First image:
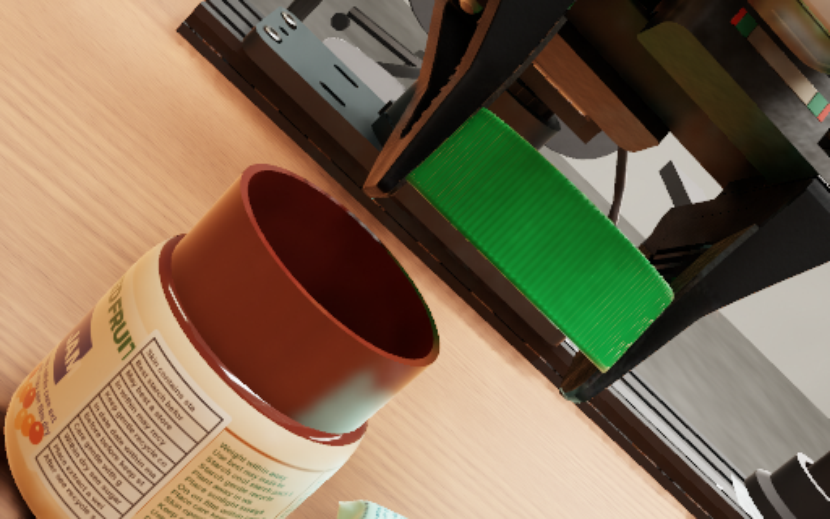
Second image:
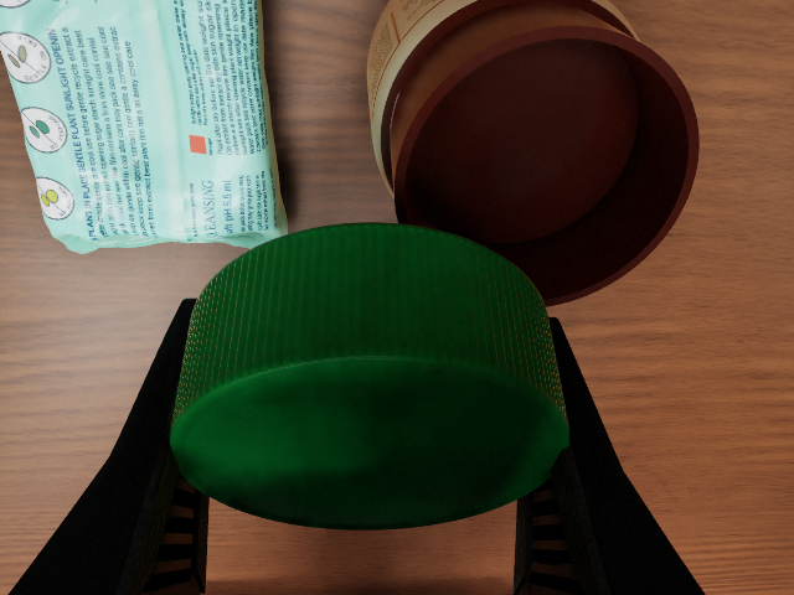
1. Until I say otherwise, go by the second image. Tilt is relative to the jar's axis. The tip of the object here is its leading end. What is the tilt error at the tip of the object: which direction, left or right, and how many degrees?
Right, 6°
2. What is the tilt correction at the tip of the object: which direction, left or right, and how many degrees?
Left, 6°
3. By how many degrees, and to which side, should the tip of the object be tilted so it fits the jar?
6° to the left
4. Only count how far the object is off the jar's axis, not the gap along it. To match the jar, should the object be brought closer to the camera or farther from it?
Closer
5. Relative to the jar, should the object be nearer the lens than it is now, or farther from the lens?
Nearer
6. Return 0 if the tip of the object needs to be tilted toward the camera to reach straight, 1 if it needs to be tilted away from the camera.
1
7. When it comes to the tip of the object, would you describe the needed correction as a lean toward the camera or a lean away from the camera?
Away
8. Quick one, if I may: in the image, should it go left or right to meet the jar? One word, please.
right
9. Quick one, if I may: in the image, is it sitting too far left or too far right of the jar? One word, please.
left
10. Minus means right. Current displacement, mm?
40.1 mm
